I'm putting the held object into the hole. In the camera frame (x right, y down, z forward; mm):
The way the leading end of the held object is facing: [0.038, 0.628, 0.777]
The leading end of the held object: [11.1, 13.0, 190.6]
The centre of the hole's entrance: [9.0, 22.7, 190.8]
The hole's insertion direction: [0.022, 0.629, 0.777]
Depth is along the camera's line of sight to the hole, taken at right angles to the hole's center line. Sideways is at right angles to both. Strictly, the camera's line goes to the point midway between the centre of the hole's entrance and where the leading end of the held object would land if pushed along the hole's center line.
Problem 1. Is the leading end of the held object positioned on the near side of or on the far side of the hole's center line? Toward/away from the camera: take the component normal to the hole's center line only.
far side

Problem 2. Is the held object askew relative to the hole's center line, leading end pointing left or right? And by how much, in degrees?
1 degree right

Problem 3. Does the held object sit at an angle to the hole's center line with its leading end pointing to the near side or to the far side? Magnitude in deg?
0 degrees

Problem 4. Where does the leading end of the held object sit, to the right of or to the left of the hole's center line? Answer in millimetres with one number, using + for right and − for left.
1.7
